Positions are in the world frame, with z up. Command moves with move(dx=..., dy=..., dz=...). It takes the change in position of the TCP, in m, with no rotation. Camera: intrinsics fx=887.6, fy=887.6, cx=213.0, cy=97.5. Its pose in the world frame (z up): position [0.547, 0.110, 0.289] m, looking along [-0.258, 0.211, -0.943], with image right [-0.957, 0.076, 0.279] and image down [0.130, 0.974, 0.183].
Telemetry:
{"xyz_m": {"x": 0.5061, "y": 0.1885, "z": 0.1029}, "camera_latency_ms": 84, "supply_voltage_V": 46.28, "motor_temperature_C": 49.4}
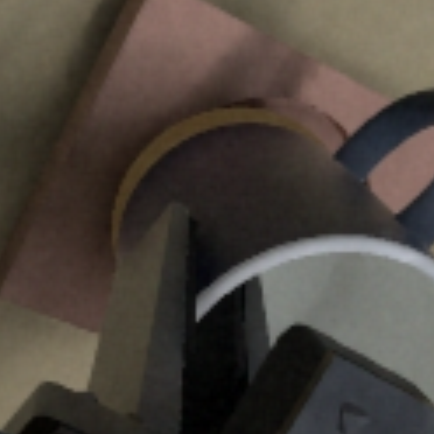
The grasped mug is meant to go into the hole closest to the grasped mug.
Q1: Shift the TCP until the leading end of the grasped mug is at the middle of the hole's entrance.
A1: move(dx=-0.0122, dy=0.0008, dz=-0.0066)

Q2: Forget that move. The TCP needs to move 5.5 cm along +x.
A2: move(dx=0.0550, dy=0.0000, dz=0.0000)
